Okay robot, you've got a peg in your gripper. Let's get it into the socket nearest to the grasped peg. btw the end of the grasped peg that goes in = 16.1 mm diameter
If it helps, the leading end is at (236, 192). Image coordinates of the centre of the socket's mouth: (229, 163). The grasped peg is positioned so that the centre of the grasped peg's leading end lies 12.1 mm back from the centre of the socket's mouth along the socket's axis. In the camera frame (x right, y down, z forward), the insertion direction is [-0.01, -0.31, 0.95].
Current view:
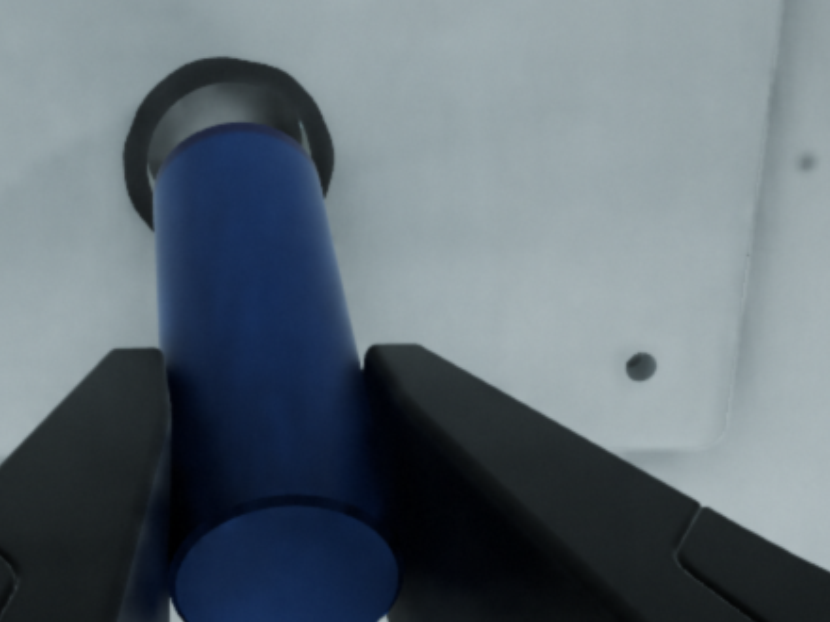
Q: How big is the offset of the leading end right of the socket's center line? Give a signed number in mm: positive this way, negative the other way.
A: 0
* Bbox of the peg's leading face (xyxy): [152, 119, 319, 260]
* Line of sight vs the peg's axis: 32°
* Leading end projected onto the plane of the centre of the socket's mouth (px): (227, 163)
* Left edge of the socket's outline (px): (146, 163)
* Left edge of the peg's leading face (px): (152, 193)
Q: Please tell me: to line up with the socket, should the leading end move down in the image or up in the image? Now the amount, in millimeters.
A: 0 mm
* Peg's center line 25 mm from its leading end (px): (257, 353)
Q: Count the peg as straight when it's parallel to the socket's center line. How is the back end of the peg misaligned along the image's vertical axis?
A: Tilted down
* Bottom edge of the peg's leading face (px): (232, 261)
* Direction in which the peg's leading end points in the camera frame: [-0.02, -0.58, 0.81]
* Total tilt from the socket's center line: 17°
